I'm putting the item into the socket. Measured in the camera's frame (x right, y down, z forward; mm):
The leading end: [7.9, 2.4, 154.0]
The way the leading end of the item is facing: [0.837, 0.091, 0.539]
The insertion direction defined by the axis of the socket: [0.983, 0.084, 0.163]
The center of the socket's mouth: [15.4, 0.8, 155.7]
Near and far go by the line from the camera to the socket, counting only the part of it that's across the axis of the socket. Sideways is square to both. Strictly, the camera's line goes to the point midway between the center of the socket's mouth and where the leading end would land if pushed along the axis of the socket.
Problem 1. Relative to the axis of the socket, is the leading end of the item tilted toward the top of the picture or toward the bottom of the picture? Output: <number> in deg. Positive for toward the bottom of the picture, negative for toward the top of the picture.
1

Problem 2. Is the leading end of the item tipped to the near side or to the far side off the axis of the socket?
far side

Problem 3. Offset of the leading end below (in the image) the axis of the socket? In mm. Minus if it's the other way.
2.2

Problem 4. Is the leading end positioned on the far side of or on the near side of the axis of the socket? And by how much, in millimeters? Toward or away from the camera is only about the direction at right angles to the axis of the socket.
near side, 0.4 mm
